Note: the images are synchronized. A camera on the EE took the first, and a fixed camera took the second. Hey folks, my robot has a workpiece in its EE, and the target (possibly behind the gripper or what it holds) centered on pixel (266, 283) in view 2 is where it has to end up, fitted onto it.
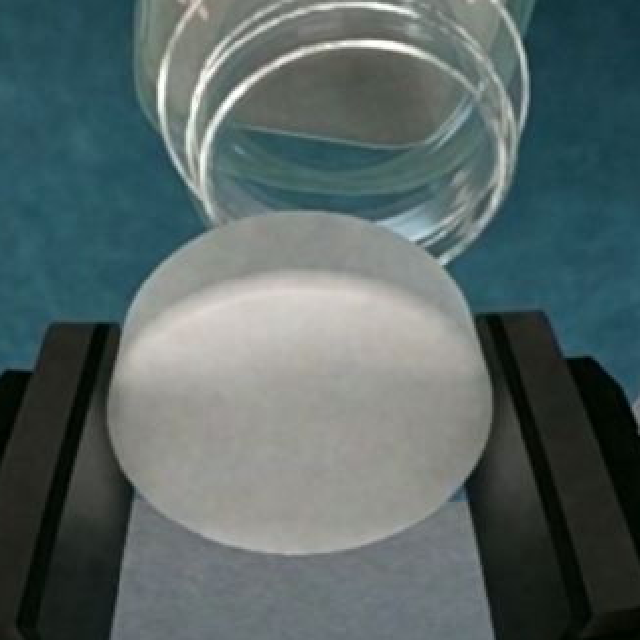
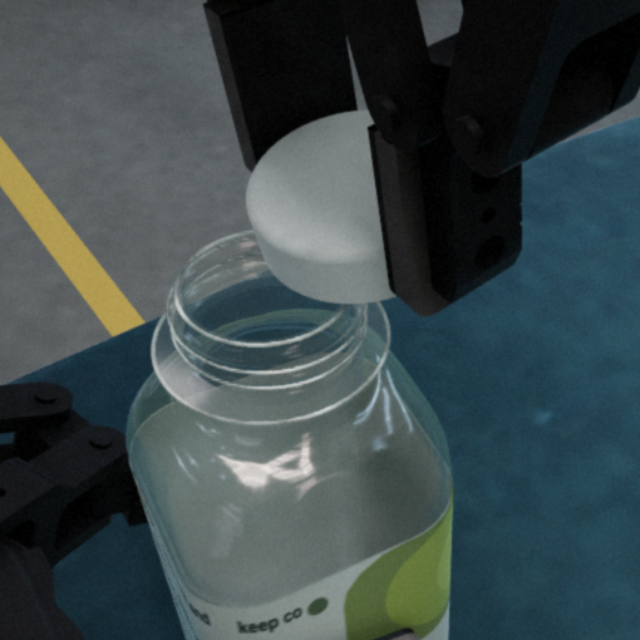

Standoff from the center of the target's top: 8.7 mm
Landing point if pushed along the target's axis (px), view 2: (369, 260)
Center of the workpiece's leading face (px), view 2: (367, 224)
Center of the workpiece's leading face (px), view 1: (298, 367)
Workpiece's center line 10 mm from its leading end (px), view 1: (300, 430)

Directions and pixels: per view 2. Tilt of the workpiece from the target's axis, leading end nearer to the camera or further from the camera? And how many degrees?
Further, 5°

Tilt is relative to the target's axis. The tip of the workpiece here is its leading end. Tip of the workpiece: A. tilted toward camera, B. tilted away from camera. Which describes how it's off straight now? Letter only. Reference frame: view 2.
B
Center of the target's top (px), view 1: (354, 181)

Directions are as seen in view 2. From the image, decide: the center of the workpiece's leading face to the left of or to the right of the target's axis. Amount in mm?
Right, 19.1 mm

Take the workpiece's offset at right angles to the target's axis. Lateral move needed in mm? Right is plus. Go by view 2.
-19.1 mm
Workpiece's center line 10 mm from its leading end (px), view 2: (356, 184)
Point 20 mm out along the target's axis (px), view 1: (371, 325)

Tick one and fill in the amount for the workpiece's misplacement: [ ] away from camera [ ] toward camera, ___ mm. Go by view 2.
Away from camera, 4.4 mm

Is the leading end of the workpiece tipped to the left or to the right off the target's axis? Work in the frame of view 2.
Right

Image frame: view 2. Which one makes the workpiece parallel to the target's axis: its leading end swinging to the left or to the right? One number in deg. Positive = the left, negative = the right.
9
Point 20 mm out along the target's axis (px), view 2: (253, 195)
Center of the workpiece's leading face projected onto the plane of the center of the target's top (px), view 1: (298, 311)
